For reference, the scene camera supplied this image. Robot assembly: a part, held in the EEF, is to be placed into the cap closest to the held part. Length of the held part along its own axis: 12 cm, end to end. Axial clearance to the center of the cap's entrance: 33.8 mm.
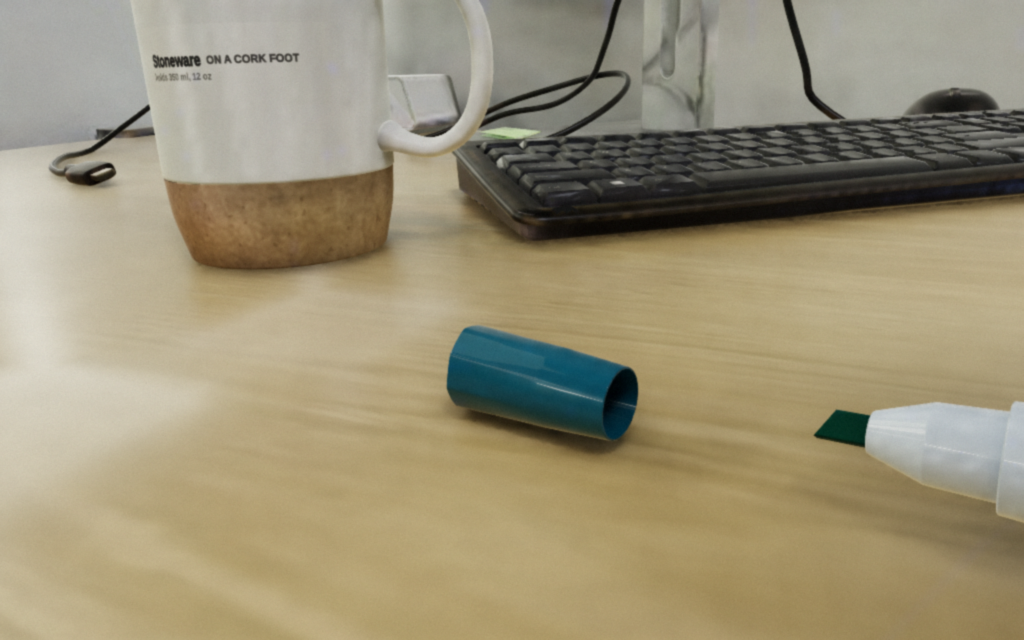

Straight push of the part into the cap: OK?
No. Swing the part's back end 2.4° down in the image and 2.3° away from the camera, pivoting on its leading end. Move the part 3.9 mm down in the image. Then slide it straight in.

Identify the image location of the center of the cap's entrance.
(620, 404)

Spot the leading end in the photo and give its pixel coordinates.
(816, 427)

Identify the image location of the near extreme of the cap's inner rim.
(604, 400)

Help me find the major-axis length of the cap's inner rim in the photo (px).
71 px

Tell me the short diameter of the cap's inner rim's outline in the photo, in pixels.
31 px

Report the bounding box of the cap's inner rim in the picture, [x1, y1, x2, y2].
[602, 368, 637, 439]

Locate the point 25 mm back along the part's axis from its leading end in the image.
(1008, 465)

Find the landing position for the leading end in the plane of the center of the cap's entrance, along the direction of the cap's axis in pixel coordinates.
(623, 382)
